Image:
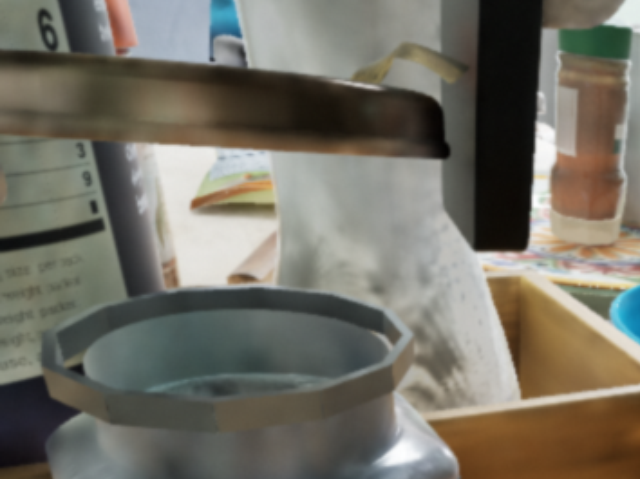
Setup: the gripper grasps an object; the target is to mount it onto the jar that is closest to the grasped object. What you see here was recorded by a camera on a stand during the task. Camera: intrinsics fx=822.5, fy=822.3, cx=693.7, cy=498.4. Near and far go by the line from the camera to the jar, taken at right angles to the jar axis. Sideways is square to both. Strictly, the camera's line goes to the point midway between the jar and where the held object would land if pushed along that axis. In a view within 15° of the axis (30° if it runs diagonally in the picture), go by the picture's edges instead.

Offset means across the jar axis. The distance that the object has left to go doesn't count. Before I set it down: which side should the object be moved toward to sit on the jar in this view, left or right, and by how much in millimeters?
Left, 2 millimeters
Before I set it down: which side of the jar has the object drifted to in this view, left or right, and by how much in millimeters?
Right, 2 millimeters
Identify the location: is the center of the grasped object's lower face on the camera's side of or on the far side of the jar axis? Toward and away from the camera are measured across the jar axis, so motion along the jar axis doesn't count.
Camera's side
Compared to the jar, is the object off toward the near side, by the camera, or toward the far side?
Toward the near side, 5 mm.
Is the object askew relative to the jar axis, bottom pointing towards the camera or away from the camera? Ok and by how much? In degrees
9° towards
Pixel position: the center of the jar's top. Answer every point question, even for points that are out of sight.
x=240, y=333
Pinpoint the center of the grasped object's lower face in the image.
x=226, y=146
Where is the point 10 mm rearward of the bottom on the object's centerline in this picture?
x=212, y=49
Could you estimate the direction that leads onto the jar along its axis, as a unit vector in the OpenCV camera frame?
[-0.12, 0.86, 0.50]
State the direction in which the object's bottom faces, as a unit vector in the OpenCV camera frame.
[-0.06, 0.93, 0.37]
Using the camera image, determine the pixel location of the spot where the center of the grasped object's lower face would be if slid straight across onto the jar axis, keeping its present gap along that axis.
x=207, y=138
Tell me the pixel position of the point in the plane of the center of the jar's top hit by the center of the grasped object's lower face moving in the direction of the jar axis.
x=257, y=346
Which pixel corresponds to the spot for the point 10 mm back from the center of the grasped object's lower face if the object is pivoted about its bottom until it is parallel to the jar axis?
x=211, y=49
